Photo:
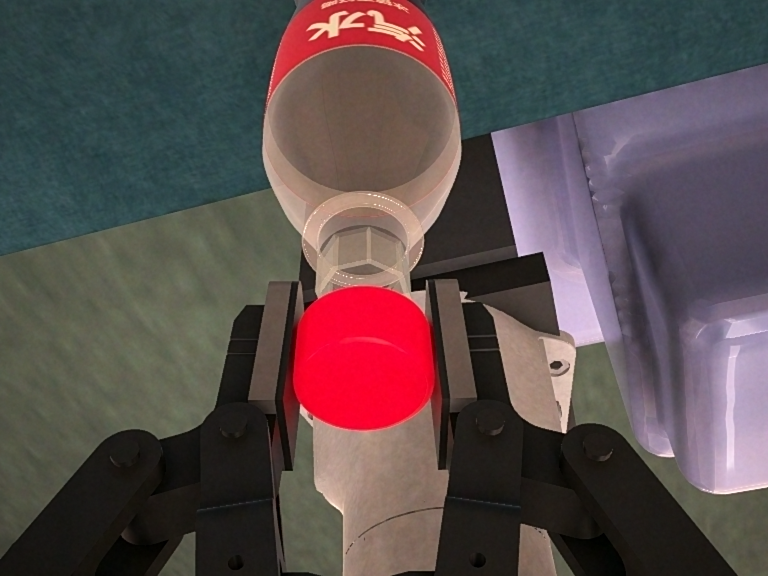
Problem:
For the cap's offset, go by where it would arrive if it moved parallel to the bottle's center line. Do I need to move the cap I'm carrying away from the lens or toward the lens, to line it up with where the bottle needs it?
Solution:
I need to move it away from the lens.
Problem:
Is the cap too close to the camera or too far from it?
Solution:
Too close
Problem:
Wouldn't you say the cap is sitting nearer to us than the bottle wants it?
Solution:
Yes
